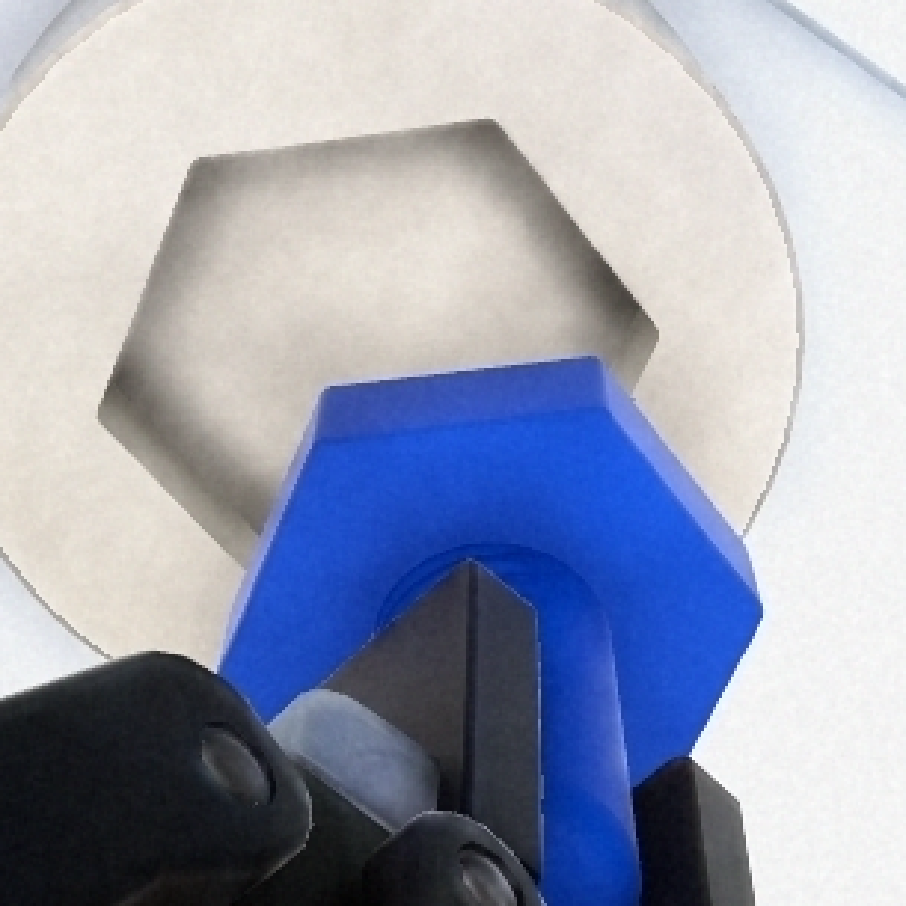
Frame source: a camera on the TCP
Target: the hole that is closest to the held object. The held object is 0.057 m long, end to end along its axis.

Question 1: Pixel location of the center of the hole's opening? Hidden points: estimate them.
(381, 374)
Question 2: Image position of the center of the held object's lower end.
(490, 579)
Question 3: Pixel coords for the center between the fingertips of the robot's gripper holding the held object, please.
(522, 752)
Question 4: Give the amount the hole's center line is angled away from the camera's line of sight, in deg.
23.0
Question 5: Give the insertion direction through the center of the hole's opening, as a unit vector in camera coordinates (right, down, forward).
[-0.15, -0.45, 0.88]
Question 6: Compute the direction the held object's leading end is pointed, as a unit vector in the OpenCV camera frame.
[-0.08, -0.43, 0.90]
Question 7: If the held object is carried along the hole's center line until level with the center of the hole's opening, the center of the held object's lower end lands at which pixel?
(477, 506)
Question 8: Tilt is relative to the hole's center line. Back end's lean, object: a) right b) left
b
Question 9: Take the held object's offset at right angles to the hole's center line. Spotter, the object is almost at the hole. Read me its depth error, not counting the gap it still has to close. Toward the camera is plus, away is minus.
-16.6 mm
